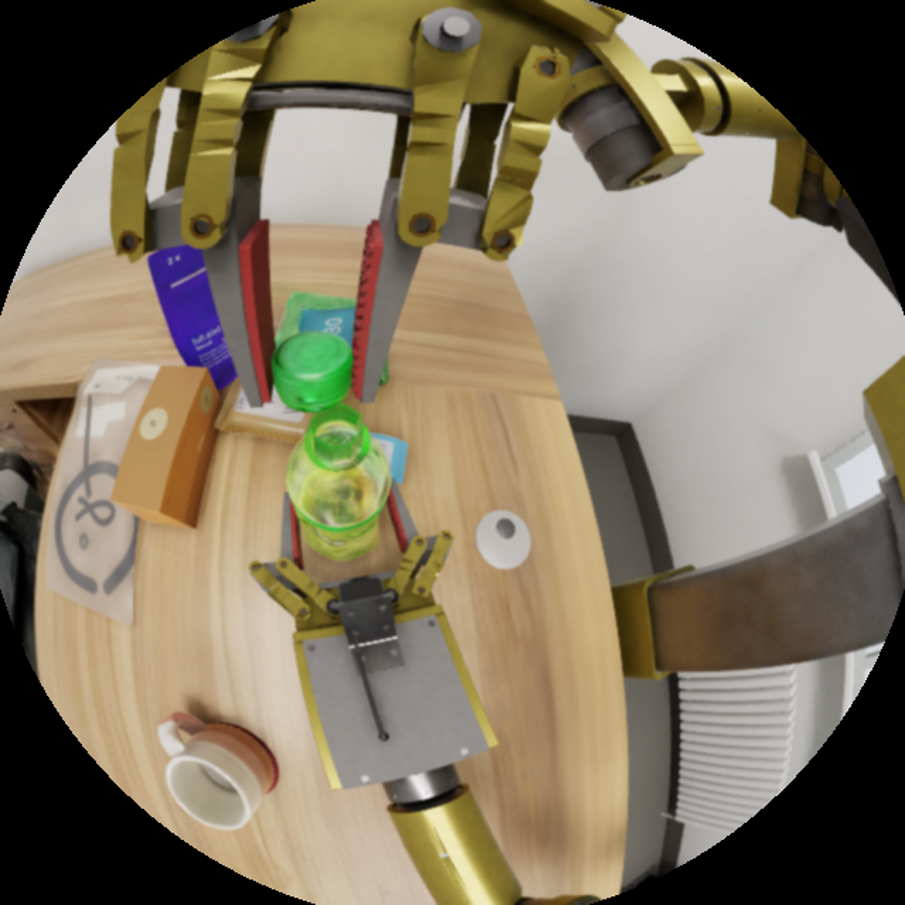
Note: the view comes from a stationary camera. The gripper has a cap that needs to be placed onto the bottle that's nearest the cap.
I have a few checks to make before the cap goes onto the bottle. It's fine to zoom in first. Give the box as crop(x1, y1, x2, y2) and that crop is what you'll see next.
crop(200, 310, 390, 500)
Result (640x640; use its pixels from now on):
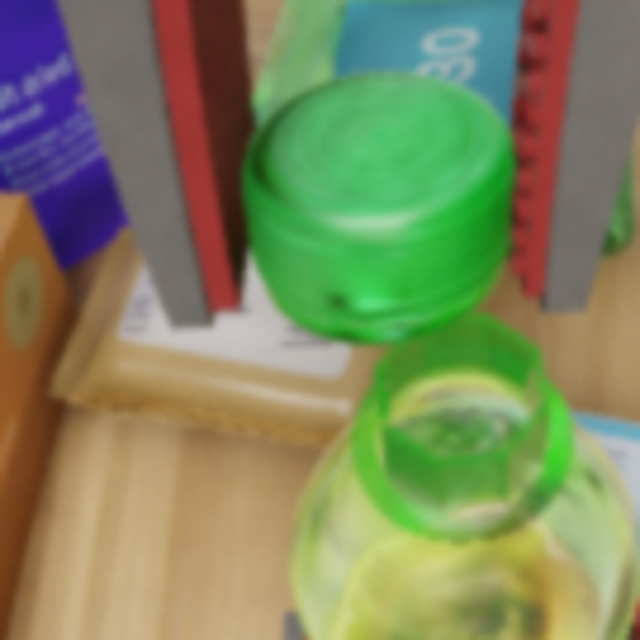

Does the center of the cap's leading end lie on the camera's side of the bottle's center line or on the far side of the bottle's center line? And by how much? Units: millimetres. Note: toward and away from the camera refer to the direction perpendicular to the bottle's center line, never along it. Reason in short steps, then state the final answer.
Leading end at (383, 258), bottle at (461, 387)
Gap along the axis ≈ 24.1 mm
Pushed straight on, it lands at (393, 370)
Its miss has a component of 21.5 px away from the camera
Scale that way ≈ 6.48 px/mm
Offset = 21.5 / 6.48 = 3.3 mm
=> 3.3 mm to the far side

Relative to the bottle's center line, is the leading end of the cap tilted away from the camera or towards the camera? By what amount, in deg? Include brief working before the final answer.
Leading end at (383, 258)
10 mm back along its center line: (379, 189)
If it were straight, that would be at (378, 201)
The difference has a component of 12.6 px away from the camera
At about 7.01 px/mm, that's 12.6 / 7.01 = 1.8 mm
Its tail end leans asin(1.8 / 10) = 10° that way, so its leading end points towards the camera
=> 10° towards

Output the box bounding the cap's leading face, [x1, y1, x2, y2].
[263, 182, 503, 347]

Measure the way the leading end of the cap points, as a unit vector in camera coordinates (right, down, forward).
[-0.26, 0.60, 0.76]

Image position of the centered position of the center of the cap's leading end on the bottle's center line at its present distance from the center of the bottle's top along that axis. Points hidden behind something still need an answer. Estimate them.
(461, 276)

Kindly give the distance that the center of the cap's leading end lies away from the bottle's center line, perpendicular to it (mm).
9.6
